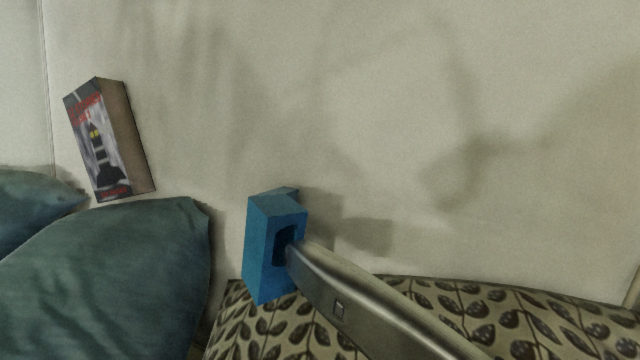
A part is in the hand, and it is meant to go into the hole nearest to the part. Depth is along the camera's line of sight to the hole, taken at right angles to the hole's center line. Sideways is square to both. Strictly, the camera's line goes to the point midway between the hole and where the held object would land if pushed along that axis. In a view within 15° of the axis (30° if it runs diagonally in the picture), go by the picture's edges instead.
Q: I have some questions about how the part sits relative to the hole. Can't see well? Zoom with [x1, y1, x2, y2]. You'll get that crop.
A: [240, 160, 440, 360]
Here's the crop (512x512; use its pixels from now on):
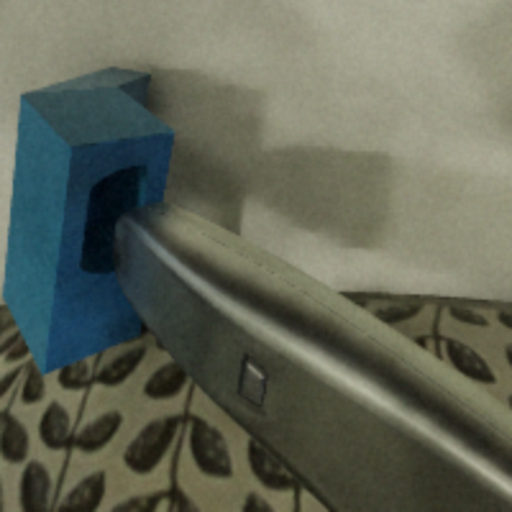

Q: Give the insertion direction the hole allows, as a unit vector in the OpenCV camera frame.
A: [-0.60, -0.32, 0.74]

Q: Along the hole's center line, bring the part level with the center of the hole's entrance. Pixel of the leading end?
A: (121, 229)

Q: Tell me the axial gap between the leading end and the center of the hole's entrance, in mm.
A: 2

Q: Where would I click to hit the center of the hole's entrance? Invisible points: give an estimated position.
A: (114, 222)

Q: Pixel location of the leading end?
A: (124, 233)

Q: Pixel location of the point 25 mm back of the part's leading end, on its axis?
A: (169, 272)

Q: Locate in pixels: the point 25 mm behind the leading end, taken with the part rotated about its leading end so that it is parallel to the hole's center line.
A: (163, 278)

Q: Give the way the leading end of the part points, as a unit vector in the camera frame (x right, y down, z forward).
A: [-0.66, -0.26, 0.70]

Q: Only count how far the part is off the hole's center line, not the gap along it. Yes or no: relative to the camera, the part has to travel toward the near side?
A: Yes

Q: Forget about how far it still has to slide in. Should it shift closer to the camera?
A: Yes

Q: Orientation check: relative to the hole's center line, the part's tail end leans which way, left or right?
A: Right

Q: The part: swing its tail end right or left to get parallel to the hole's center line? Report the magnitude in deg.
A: 6° left

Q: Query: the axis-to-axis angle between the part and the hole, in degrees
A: 6
